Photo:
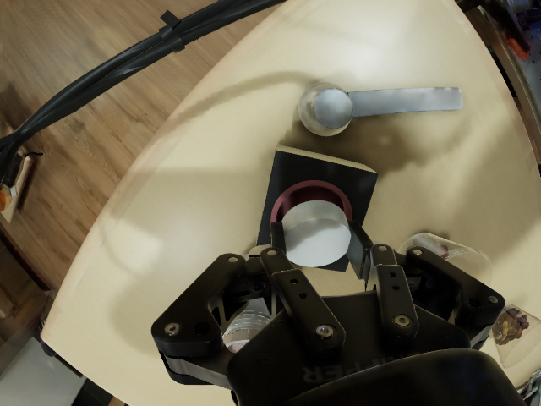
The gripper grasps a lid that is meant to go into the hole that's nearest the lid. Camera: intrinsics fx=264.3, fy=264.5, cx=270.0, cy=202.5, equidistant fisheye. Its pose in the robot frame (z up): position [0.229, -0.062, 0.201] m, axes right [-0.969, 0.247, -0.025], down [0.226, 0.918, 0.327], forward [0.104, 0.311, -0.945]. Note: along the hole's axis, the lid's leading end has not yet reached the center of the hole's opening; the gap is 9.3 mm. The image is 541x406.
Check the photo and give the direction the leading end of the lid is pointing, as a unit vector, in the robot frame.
[-0.06, -0.31, -0.95]

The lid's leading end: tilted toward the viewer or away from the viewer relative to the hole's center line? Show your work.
If it were straight, the lid would be seen about 25° from end-on
It's seen about 43° from end-on
Its back end leans 43 - 25 = 18° away from the viewer, so its leading end points toward the viewer
=> toward
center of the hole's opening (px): [312, 220]
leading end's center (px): [313, 226]
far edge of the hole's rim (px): [321, 250]
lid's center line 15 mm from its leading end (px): [316, 243]
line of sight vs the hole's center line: 24 degrees
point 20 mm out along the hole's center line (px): [316, 233]
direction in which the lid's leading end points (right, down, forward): [0.01, -0.61, 0.80]
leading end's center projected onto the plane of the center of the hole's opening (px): [312, 221]
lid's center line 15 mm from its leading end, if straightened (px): [316, 236]
